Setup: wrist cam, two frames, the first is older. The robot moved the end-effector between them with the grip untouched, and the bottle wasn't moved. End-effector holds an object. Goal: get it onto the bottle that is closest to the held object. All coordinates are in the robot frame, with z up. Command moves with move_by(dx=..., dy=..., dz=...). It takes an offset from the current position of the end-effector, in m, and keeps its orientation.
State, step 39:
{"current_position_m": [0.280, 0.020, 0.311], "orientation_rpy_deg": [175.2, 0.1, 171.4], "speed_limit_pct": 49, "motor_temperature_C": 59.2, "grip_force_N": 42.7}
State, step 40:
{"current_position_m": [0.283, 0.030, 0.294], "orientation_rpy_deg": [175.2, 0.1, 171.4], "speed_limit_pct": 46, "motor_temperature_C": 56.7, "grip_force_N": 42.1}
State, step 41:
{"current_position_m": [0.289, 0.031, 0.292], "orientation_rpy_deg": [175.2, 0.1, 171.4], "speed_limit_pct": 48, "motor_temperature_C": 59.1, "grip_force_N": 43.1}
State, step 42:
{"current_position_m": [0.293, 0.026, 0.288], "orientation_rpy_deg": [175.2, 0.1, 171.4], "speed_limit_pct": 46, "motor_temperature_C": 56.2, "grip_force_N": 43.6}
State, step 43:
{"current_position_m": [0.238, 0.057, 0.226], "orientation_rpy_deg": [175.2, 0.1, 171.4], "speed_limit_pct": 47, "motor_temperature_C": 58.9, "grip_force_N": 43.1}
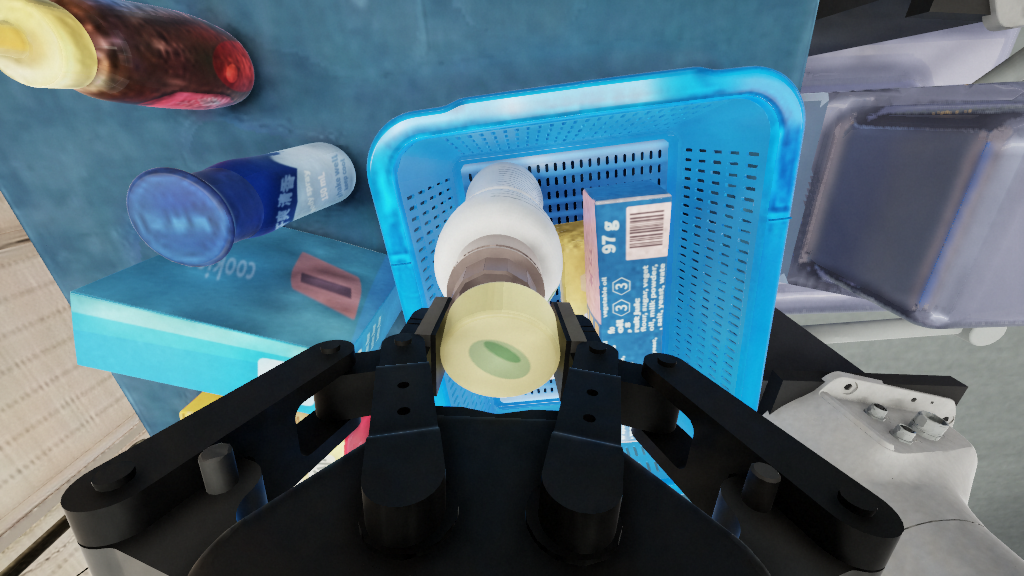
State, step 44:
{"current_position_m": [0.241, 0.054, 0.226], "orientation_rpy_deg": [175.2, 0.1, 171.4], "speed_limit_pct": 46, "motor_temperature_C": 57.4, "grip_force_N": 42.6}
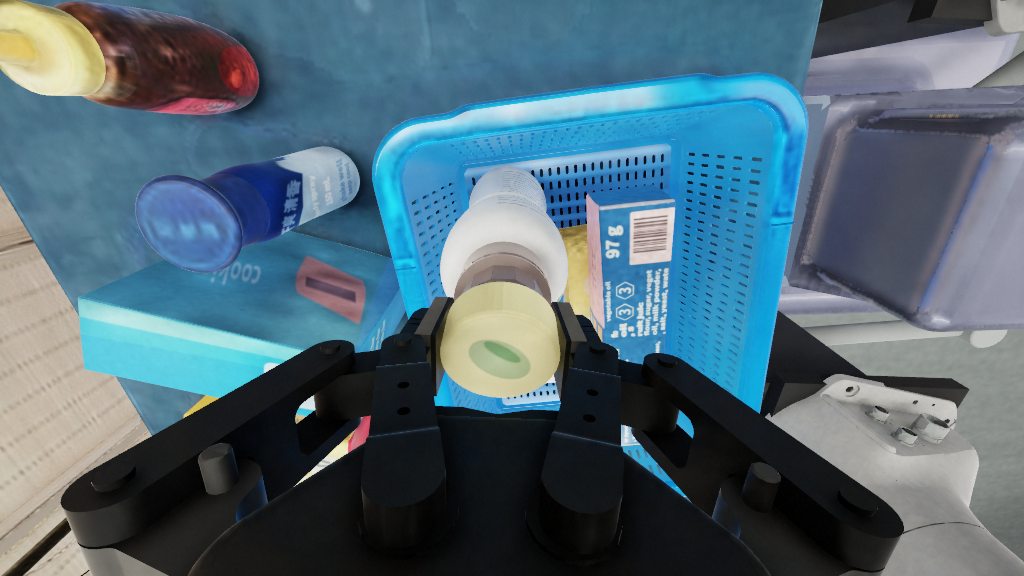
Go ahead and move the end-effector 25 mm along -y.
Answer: move_by(dx=0.000, dy=-0.025, dz=0.000)
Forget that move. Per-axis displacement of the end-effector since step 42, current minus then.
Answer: [-0.052, 0.028, -0.062]
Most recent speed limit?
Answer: 46%
